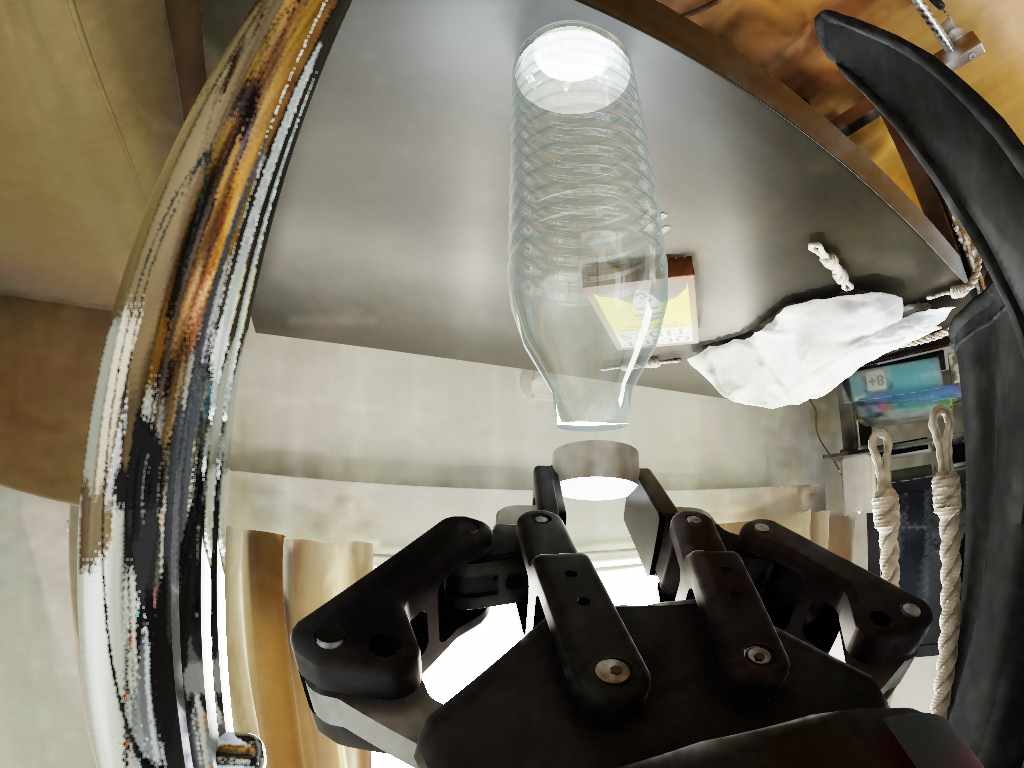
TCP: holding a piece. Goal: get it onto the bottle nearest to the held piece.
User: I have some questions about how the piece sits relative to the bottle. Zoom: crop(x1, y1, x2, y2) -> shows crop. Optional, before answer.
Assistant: crop(530, 370, 660, 500)
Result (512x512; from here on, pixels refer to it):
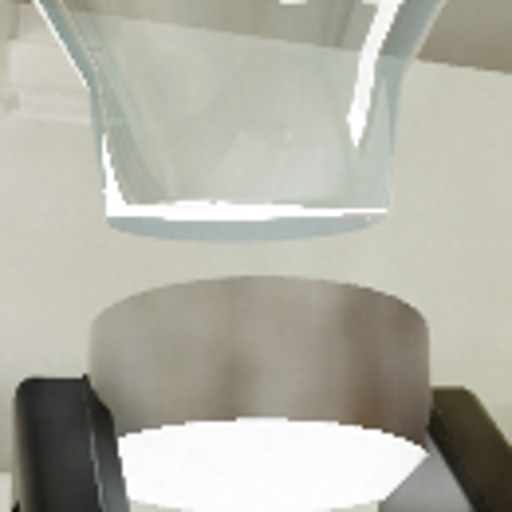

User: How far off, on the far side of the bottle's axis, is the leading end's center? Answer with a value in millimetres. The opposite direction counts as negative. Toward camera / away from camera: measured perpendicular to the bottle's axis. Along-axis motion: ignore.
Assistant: +0.9

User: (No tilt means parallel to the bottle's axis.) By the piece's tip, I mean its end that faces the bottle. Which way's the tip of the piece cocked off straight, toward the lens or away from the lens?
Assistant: Away

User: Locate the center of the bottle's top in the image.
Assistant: [248, 219]

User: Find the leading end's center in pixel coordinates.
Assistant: [258, 337]

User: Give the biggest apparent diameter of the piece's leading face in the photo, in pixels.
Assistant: 340

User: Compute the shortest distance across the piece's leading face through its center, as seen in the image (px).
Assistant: 113

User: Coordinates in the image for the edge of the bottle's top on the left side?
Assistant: [102, 222]

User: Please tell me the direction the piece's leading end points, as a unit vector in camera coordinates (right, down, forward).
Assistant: [0.06, -0.89, 0.46]

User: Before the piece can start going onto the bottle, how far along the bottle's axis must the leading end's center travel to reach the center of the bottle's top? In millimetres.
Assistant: 10.2 mm

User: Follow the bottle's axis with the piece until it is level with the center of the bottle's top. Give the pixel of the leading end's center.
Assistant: [256, 220]
